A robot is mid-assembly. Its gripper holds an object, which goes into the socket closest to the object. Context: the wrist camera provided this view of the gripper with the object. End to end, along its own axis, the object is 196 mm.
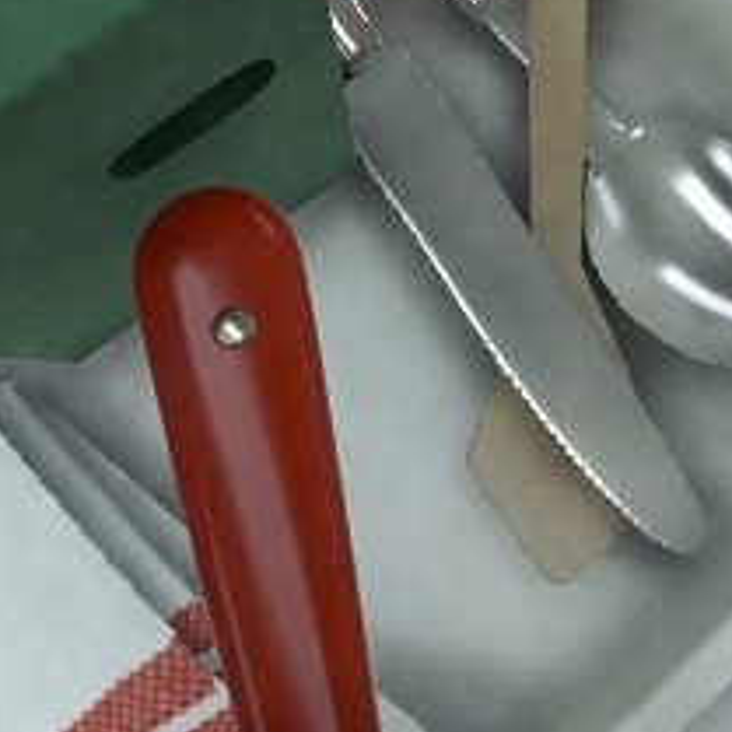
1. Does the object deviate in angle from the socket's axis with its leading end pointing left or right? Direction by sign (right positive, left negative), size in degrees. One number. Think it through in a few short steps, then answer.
Leading end at [203, 190]
50 mm back along its center line: [290, 628]
If it were straight, that would be at [455, 558]
The difference has a component of 174.6 px left
At about 9.1 px/mm, that's 174.6 / 9.1 = 19.2 mm
Its tail end leans asin(19.2 / 50) = 23° that way, so its leading end points right
=> 23
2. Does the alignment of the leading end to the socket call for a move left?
No
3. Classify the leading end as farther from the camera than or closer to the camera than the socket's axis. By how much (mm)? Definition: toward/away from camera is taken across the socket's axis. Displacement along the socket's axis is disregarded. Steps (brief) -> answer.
Leading end at [203, 190], socket at [194, 120]
Gap along the axis ≈ 6.9 mm
Pushed straight in, it lands at [170, 142]
Its miss has a component of 4.1 px farther from the camera
Scale that way ≈ 2.58 px/mm
Offset = 4.1 / 2.58 = 1.6 mm
=> Farther, 1.6 mm
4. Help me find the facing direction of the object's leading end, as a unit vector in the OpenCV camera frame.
[-0.20, -0.96, 0.19]
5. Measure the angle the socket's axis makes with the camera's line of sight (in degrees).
73°
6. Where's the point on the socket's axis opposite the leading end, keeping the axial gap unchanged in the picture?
[227, 169]
